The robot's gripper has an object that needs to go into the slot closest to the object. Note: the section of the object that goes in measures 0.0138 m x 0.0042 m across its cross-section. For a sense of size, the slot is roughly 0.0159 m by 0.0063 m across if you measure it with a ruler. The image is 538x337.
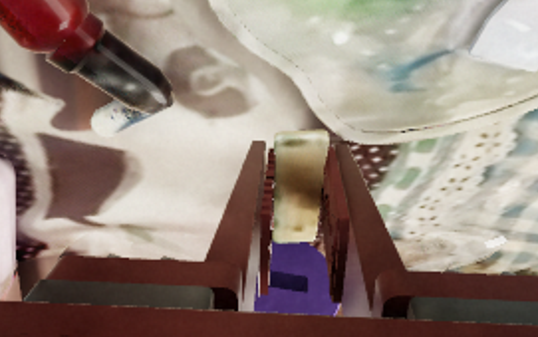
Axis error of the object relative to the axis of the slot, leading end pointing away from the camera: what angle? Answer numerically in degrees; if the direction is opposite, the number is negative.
-6
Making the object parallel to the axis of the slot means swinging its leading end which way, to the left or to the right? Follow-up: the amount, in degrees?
left, 13 degrees
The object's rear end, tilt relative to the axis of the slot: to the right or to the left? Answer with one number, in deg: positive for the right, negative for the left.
-13
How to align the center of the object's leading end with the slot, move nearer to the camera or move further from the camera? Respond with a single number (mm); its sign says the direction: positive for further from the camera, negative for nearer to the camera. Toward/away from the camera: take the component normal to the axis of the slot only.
-8.5
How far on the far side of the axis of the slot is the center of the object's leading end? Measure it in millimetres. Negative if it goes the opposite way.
+8.5
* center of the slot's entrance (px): (283, 280)
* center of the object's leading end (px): (293, 239)
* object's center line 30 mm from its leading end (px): (298, 157)
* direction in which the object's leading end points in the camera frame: [-0.02, 0.82, 0.57]
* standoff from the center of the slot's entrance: 9.9 mm
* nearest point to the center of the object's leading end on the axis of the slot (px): (290, 261)
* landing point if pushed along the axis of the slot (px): (285, 258)
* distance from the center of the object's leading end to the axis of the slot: 8.6 mm
